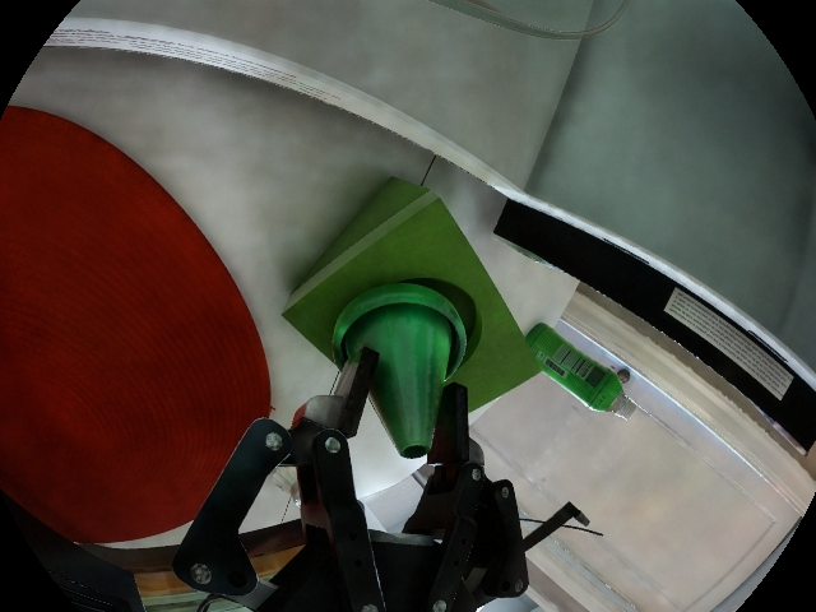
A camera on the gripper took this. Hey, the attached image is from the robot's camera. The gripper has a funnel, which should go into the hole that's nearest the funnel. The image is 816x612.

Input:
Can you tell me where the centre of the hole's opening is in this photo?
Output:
(419,337)
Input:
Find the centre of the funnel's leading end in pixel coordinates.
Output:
(398,341)
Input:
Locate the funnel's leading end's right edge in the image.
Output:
(462,329)
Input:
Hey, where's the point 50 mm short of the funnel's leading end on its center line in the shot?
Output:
(409,413)
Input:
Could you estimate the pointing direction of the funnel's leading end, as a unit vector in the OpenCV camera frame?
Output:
[-0.11, -0.51, 0.85]
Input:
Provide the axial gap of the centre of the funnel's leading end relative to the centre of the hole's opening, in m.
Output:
0.001 m
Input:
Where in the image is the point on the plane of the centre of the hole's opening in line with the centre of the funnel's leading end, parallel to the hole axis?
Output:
(398,340)
